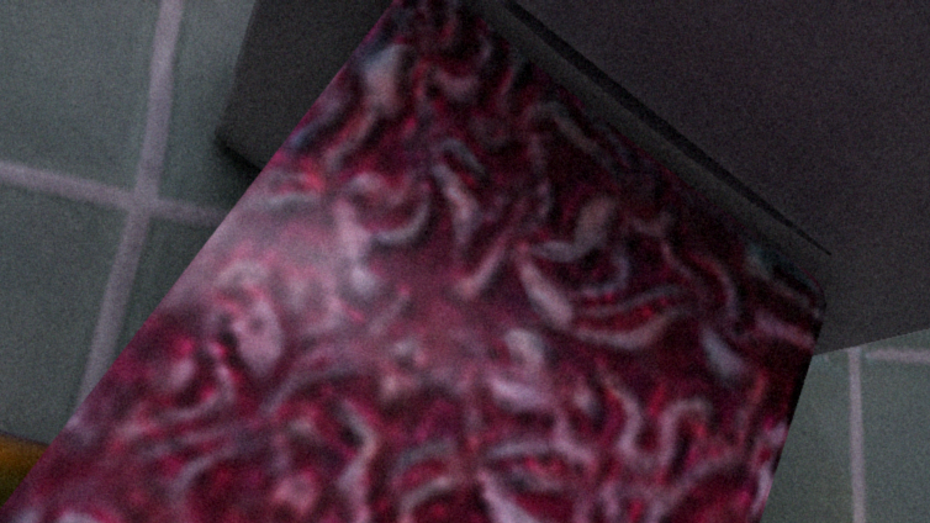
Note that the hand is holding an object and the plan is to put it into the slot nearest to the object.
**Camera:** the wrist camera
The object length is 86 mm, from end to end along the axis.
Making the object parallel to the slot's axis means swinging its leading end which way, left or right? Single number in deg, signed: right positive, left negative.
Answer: 1
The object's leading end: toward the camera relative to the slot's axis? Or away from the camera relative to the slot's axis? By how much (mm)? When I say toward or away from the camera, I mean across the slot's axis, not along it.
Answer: away, 1.6 mm
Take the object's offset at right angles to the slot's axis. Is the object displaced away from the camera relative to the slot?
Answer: Yes
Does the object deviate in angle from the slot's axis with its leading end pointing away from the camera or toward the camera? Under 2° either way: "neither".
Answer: neither
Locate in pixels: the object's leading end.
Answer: (634, 139)
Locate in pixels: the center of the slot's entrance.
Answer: (628, 101)
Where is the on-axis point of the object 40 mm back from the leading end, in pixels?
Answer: (465, 473)
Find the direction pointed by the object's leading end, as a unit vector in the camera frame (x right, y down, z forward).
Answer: [0.45, -0.77, 0.46]
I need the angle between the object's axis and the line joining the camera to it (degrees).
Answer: 50°
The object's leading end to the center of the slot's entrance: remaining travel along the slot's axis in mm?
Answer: 3.0 mm
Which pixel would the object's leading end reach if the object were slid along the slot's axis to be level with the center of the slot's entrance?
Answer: (644, 120)
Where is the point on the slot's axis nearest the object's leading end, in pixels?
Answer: (617, 120)
